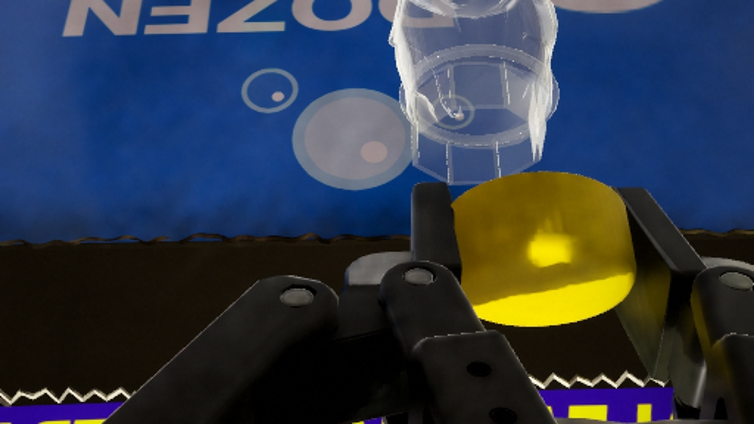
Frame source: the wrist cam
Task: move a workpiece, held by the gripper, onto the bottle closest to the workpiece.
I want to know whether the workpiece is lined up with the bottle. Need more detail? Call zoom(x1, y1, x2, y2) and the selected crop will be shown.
zoom(300, 0, 690, 390)
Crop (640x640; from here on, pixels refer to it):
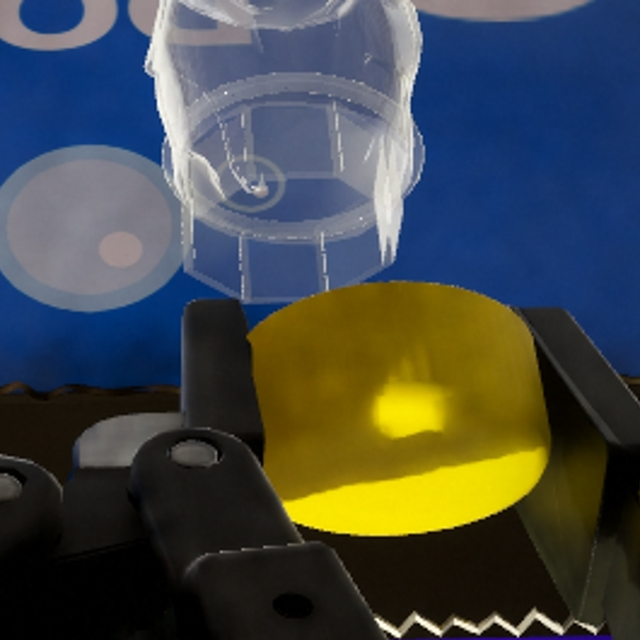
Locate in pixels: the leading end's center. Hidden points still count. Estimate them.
(381, 361)
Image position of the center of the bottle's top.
(290, 242)
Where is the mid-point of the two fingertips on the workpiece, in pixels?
(367, 367)
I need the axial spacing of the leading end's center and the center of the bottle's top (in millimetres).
23 mm
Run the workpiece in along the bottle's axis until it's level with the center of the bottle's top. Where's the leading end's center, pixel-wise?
(363, 210)
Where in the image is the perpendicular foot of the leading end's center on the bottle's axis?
(302, 390)
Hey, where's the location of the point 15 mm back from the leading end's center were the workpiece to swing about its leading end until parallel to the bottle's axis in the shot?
(395, 473)
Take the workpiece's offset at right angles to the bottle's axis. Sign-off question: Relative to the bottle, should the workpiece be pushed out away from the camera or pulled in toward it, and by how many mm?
Out away from the camera, 5 mm
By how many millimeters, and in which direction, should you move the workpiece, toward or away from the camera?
5 mm away from the camera
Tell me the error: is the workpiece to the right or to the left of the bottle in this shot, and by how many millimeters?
To the right, 10 millimeters
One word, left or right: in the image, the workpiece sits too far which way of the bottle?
right
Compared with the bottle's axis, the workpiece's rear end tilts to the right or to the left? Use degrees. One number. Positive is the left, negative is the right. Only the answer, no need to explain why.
0
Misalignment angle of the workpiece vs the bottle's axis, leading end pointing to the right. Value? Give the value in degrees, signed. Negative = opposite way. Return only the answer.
0
